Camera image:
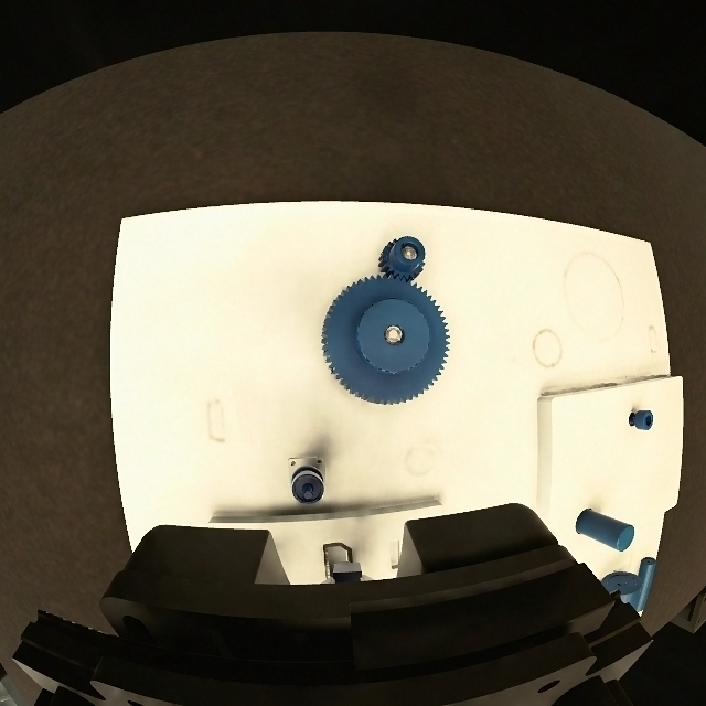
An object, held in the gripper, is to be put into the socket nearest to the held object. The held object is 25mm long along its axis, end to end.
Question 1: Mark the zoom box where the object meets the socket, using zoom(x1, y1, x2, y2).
zoom(290, 520, 410, 640)
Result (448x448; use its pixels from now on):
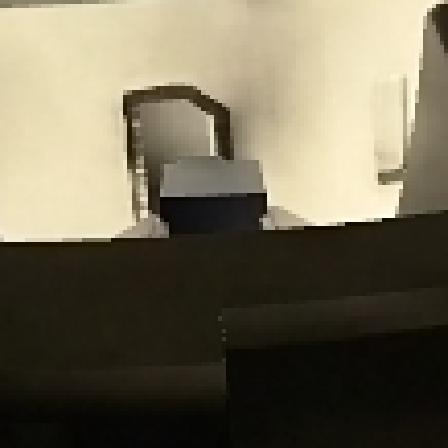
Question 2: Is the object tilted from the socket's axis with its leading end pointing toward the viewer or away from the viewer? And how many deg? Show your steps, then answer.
If it were straight, the object would be seen about 32° from end-on
It's seen about 17° from end-on
Its rear end leans 32 - 17 = 15° toward the viewer, so its leading end points away from the viewer
Final answer: away, 15°
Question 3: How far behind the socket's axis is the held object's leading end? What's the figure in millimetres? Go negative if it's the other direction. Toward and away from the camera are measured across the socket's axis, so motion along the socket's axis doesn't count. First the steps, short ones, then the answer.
Leading end at (214, 217), socket at (179, 158)
Gap along the axis ≈ 7.7 mm
Pushed straight in, it lands at (207, 189)
Its miss has a component of 36.5 px away from the viewer
Scale that way ≈ 6.22 px/mm
Offset = 36.5 / 6.22 = 5.9 mm
Final answer: 5.9
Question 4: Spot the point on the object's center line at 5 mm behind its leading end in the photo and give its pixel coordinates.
(215, 228)
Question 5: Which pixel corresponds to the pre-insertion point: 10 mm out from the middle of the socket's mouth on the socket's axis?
(187, 193)
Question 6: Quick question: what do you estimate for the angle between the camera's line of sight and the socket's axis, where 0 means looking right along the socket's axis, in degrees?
29°
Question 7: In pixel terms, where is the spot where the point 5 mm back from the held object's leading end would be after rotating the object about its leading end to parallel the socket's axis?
(219, 236)
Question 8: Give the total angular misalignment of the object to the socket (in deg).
15°
